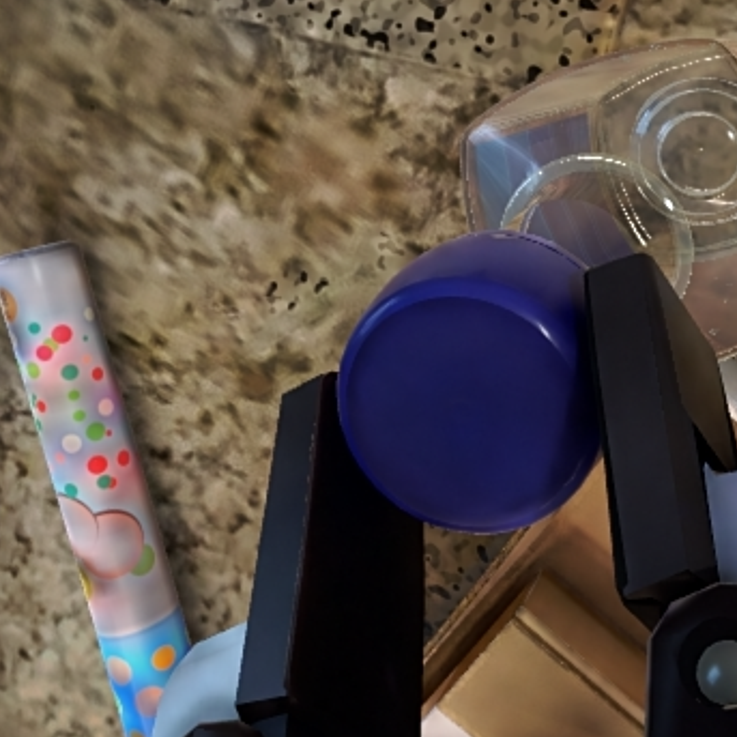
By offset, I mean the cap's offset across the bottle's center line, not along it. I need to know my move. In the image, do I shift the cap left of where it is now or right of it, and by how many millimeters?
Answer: Right of it, 1.7 mm
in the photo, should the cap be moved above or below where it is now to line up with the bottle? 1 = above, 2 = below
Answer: 1
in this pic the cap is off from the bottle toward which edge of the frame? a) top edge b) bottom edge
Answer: b
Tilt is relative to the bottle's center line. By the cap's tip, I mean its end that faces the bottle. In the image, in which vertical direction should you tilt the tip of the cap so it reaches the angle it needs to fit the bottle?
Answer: Down
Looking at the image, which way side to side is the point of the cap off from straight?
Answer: Left
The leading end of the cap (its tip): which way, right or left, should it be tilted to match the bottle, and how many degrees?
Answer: Right, 5.3°
